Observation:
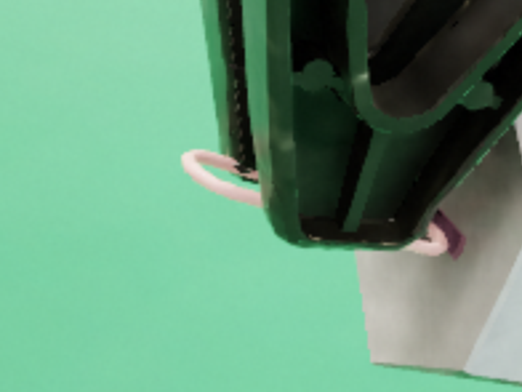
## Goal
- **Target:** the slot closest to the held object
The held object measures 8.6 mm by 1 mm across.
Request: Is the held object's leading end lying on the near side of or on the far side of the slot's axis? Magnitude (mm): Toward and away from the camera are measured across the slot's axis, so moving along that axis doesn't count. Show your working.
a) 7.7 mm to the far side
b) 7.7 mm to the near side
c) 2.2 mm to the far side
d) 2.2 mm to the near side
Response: Leading end at [443, 238], slot at [436, 222]
Gap along the axis ≈ 0.4 mm
Pushed straight in, it lands at [446, 238]
Its miss has a component of 13.0 px to the near side
Scale that way ≈ 5.83 px/mm
Offset = 13.0 / 5.83 = 2.2 mm
Answer: d
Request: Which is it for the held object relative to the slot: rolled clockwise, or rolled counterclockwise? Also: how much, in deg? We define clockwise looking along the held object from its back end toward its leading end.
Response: 0°
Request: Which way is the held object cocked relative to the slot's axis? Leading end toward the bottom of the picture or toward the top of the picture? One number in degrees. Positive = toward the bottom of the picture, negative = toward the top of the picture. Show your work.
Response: Leading end at [443, 238]
20 mm back along its center line: [265, 185]
If it were straight, that would be at [258, 200]
The difference has a component of 15.9 px toward the top of the picture
At about 11.57 px/mm, that's 15.9 / 11.57 = 1.4 mm
Its back end leans asin(1.4 / 20) = 4° that way, so its leading end points toward the bottom of the picture
Answer: 4
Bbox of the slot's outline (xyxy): [414, 191, 460, 253]
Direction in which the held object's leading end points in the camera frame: [0.72, 0.33, 0.61]
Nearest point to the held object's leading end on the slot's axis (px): [433, 221]
